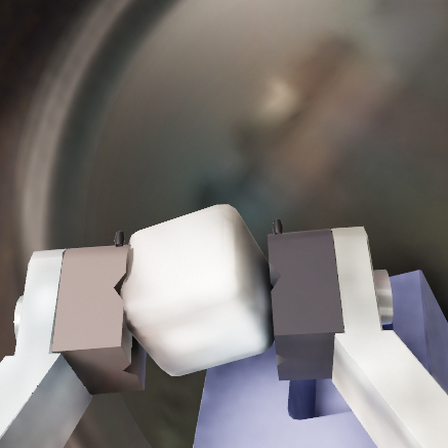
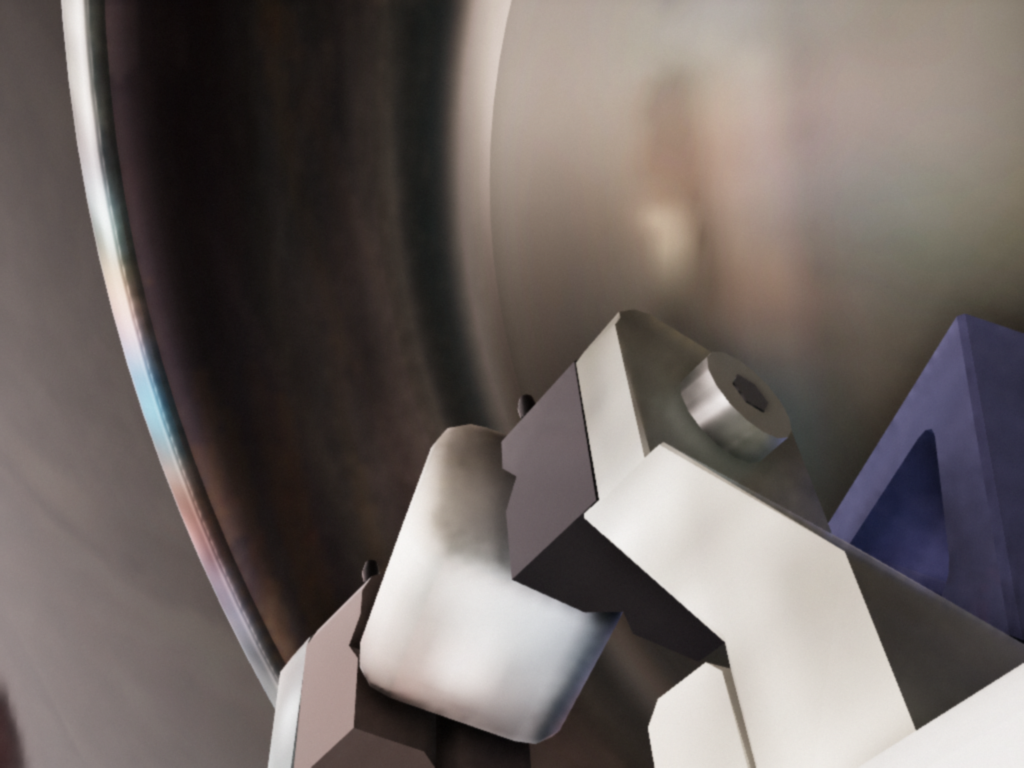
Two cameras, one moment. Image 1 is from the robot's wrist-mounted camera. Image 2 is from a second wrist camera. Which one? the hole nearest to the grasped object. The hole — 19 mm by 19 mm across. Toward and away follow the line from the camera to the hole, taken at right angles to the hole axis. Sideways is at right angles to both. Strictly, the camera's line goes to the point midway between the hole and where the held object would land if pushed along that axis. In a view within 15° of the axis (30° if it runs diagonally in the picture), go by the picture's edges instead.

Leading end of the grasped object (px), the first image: (224, 324)
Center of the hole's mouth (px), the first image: (340, 363)
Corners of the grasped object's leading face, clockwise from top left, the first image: (176, 298), (274, 269), (280, 354), (171, 384)
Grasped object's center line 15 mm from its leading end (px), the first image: (182, 265)
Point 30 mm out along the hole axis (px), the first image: (264, 246)
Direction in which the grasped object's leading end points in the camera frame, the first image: [0.39, 0.71, 0.58]
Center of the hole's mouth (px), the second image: (884, 574)
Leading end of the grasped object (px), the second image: (600, 615)
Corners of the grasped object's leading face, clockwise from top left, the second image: (643, 480), (634, 611), (554, 759), (573, 619)
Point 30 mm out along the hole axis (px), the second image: (530, 451)
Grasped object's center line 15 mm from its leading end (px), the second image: (432, 556)
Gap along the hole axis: 19.9 mm
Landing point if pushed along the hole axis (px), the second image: (825, 695)
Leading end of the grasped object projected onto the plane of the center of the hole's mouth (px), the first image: (278, 395)
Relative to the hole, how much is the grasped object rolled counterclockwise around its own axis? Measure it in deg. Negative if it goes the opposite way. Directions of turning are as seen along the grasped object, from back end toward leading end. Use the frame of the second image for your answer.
7
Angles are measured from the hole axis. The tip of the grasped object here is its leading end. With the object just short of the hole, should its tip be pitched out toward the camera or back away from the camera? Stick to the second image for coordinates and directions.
Out toward the camera
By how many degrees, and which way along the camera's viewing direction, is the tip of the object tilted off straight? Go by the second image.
5° away from the camera
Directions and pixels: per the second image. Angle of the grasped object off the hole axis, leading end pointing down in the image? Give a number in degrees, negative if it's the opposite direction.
0
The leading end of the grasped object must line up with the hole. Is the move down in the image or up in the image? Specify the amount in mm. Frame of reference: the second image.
Up, 10.9 mm
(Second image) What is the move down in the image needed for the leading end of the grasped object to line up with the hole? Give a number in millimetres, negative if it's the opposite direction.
-10.9
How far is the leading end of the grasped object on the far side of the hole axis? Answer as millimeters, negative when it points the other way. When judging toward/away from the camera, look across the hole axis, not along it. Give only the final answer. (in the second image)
5.4
